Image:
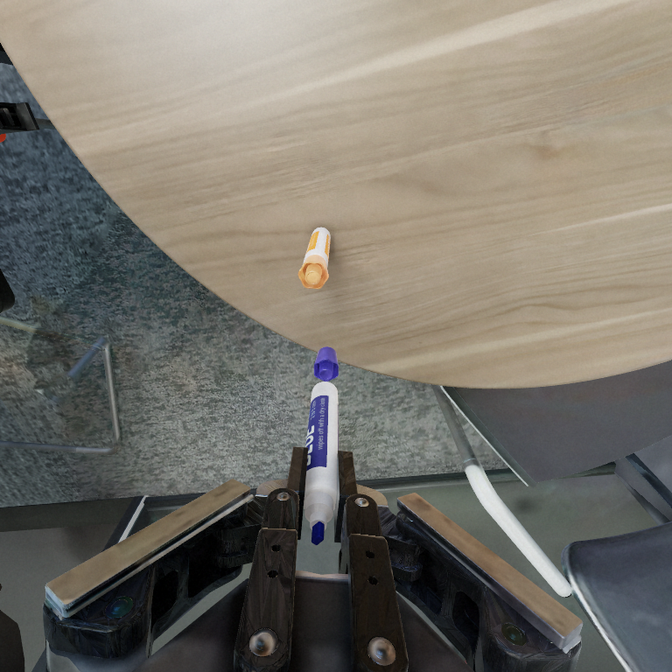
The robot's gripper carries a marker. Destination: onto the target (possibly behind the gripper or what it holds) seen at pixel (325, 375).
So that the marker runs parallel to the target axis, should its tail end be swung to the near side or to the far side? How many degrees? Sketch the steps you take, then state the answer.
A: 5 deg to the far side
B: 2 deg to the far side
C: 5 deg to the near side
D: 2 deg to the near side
If it were straight, the marker would be seen about 36° from end-on
It's seen about 31° from end-on
Its tail end leans 36 - 31 = 5° to the near side, so its leading end points to the far side
Answer: A
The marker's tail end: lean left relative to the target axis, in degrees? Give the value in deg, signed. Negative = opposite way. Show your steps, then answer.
Leading end at [324, 392]
50 mm back along its center line: [322, 440]
If it were straight, that would be at [321, 447]
The difference has a component of 0.5 px right
At about 1.85 px/mm, that's 0.5 / 1.85 = 0.3 mm
Its tail end leans asin(0.3 / 50) = 0° that way
Answer: 0
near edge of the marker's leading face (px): [325, 381]
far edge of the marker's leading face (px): [324, 403]
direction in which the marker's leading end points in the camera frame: [0.00, -0.37, 0.93]
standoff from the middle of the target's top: 24.8 mm
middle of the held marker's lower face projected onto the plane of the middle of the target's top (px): [326, 372]
